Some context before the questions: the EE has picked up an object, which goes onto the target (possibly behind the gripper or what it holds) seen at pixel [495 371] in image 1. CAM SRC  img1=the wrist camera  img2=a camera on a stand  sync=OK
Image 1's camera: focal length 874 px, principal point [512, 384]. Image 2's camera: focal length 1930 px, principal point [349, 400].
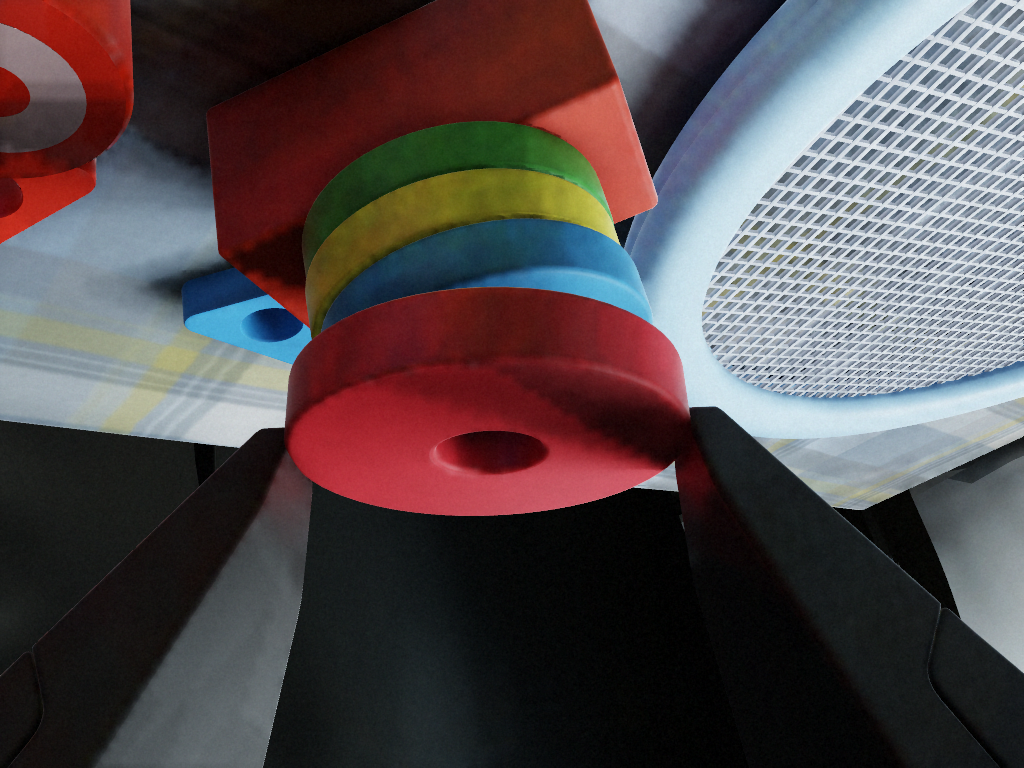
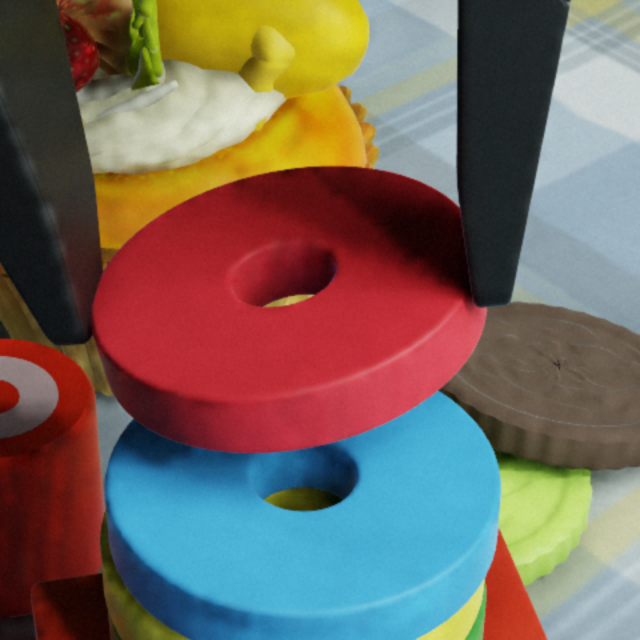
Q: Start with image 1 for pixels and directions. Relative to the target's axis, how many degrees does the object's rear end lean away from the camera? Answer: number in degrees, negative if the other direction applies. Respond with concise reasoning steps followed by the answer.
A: Leading end at [487, 390]
10 mm back along its center line: [490, 472]
If it were straight, that would be at [507, 469]
The difference has a component of 0.2 px farther from the camera
At about 3.44 px/mm, that's 0.2 / 3.44 = 0.1 mm
Its rear end leans asin(0.1 / 10) = 1° that way, so its leading end points closer to the camera
=> 1
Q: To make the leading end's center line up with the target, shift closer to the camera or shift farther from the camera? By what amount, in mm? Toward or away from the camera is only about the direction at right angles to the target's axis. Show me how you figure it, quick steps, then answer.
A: Image 1: leading end at [487, 390], target at [495, 371]
Image 2: leading end at [295, 328], target at [303, 472]
Let g be the gap along the axis, d the offset away from image 1's camera, and s the offset to the right in image 1
s ≈ -1.5 mm
In image 1 it looks 1.9 mm out along the axis: 0.88 g + 0.47 d = 1.9
In image 2 it looks 16.3 mm out along the axis: 0.76 g - 0.65 d - 0.02 s = 16.3
Solving: g = 9.6 mm, d = -13.9 mm
=> farther, 13.9 mm
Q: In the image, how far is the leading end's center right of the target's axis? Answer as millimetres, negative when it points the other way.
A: -1.5
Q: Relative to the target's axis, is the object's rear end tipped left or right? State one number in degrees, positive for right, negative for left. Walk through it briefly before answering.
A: Leading end at [487, 390]
10 mm back along its center line: [490, 472]
If it were straight, that would be at [507, 469]
The difference has a component of 16.9 px left
At about 9.21 px/mm, that's 16.9 / 9.21 = 1.8 mm
Its rear end leans asin(1.8 / 10) = 10° that way, so its leading end points right
=> -10
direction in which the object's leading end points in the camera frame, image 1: [-0.04, -0.89, 0.45]
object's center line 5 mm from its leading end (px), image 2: [287, 293]
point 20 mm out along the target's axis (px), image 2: [304, 327]
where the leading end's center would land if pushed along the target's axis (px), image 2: [295, 394]
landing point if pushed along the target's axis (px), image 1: [470, 320]
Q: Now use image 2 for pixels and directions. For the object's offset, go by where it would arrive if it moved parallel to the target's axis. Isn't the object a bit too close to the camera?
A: No
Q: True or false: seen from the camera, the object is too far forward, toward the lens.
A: False
